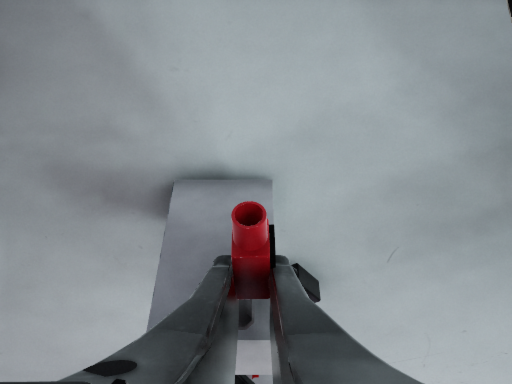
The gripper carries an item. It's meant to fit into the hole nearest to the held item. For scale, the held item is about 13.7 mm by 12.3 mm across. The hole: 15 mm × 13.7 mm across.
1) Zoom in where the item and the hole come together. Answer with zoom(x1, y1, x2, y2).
zoom(130, 160, 330, 360)
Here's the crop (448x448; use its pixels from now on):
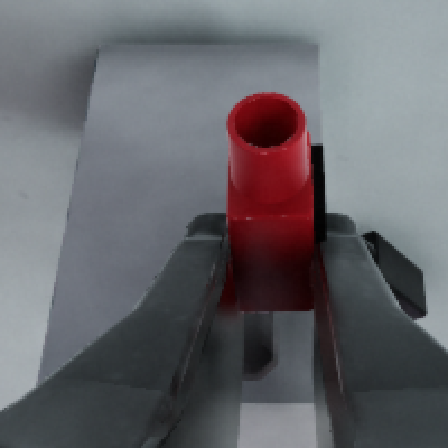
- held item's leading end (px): (281, 268)
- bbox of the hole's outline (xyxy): [181, 285, 273, 373]
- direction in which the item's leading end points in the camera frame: [0.03, 0.66, 0.75]
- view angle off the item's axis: 30.3°
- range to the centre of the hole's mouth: 16.3 cm
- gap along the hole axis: 20 mm
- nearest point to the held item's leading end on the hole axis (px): (221, 260)
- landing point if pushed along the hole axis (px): (283, 335)
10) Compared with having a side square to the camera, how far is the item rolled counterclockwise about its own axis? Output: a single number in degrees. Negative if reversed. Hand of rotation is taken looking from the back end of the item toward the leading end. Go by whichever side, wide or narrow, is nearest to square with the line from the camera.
-2.4
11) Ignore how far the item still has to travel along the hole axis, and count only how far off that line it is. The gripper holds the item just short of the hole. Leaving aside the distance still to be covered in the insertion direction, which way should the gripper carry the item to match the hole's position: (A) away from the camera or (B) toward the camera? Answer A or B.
A
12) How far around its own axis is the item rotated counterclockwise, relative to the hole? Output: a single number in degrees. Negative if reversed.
+1.1
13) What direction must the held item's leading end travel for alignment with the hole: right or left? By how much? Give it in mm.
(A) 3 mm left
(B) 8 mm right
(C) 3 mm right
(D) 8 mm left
D
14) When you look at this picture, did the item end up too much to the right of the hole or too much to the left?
right
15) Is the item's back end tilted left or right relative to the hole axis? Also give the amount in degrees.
left, 1.0°
